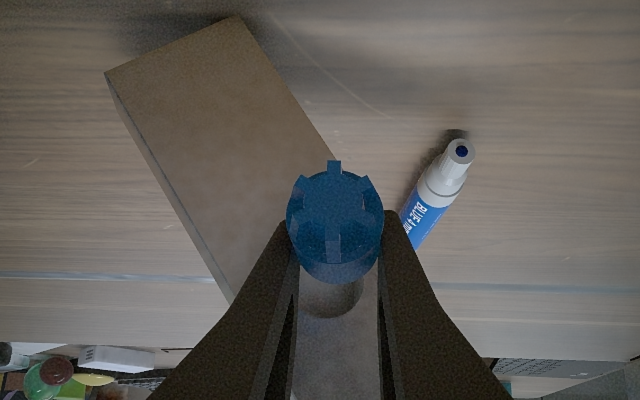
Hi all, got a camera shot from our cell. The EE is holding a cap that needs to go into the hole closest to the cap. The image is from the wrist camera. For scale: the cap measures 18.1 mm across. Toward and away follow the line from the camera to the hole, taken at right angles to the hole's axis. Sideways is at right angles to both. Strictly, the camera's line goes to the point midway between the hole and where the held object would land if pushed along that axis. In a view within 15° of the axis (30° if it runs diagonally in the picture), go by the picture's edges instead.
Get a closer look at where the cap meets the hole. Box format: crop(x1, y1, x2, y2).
crop(220, 120, 450, 350)
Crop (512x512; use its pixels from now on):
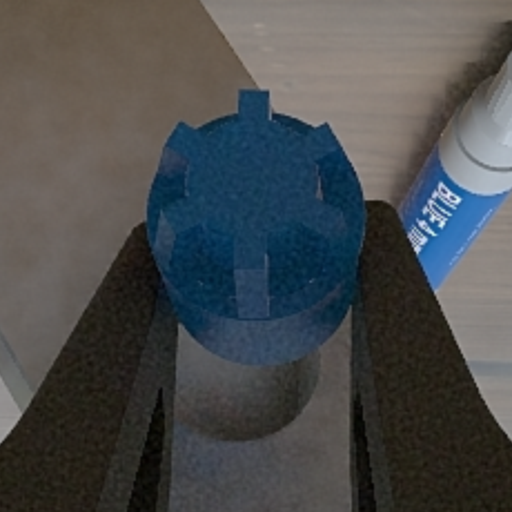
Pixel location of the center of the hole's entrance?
(233, 354)
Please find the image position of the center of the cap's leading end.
(261, 274)
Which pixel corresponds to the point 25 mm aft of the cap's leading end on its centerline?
(253, 192)
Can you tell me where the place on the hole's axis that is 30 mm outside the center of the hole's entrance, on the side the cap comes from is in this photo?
(267, 268)
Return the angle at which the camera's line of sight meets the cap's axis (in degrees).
15°
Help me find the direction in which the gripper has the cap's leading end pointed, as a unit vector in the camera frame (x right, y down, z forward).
[0.05, 0.32, 0.95]
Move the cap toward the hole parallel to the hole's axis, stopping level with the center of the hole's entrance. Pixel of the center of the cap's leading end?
(231, 352)
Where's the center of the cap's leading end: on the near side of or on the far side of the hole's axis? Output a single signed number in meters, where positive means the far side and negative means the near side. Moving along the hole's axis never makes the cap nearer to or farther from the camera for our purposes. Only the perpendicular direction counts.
0.0001
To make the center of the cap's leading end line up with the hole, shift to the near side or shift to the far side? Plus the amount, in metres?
Near side, 0.0001 m
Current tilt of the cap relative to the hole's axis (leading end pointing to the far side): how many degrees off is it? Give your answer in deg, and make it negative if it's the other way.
6
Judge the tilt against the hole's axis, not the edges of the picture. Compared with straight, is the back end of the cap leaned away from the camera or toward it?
Toward the camera
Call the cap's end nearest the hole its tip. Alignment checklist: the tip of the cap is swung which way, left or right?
right
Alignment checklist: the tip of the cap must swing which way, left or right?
left
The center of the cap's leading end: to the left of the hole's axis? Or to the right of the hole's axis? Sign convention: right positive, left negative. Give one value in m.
-0.0003
